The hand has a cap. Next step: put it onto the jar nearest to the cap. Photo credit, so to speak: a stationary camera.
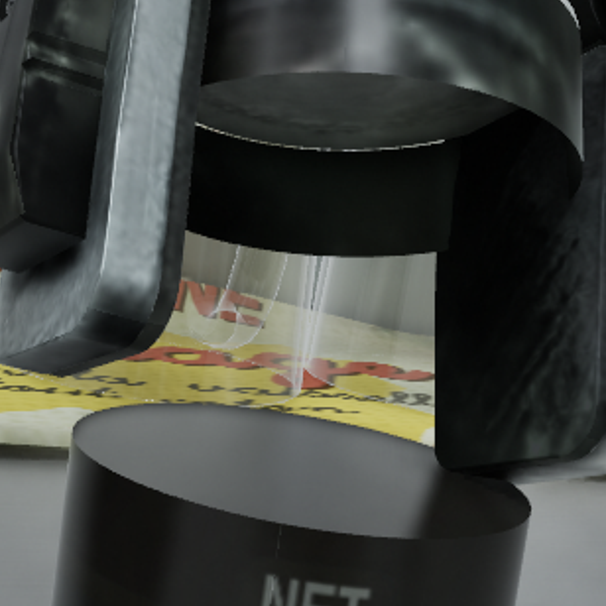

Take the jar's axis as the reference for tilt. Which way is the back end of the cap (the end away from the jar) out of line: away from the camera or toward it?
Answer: Away from the camera

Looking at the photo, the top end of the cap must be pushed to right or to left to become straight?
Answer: right

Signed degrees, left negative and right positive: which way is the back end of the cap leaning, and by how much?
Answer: -5°

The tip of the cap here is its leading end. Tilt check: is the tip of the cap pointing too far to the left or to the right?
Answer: right
